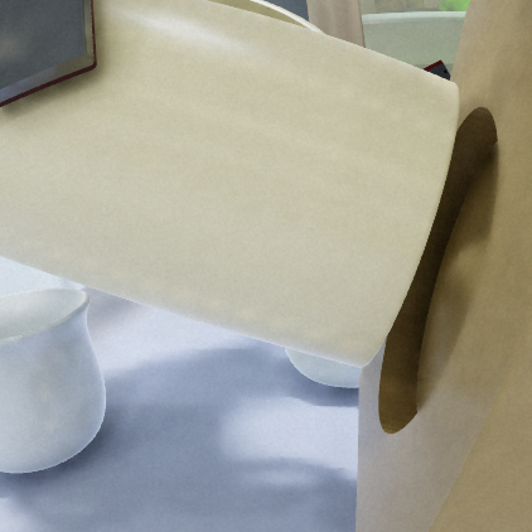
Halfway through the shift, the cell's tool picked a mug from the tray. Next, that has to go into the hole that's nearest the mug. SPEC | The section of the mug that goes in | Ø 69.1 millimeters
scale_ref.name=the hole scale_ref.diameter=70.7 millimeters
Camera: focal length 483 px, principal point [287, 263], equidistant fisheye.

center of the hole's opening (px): [430, 268]
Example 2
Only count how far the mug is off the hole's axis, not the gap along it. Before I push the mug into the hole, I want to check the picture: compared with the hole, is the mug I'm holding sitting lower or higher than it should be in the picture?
higher
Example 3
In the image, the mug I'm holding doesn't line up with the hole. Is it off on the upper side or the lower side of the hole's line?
upper
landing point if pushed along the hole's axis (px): [432, 232]
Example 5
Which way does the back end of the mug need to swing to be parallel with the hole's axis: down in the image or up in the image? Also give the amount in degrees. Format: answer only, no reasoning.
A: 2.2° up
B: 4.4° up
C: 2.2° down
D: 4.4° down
C
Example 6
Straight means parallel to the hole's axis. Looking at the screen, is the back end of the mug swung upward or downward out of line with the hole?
upward
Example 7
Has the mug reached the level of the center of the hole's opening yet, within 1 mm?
no
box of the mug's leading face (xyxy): [360, 84, 461, 368]
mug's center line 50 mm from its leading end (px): [206, 161]
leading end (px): [408, 225]
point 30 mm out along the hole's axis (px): [294, 228]
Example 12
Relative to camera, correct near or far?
Near
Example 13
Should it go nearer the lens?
Yes
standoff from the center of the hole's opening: 6 mm
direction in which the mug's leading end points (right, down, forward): [0.94, 0.32, -0.10]
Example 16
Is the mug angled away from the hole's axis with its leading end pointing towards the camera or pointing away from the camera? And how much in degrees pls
towards, 1.1°
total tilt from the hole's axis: 2.4°
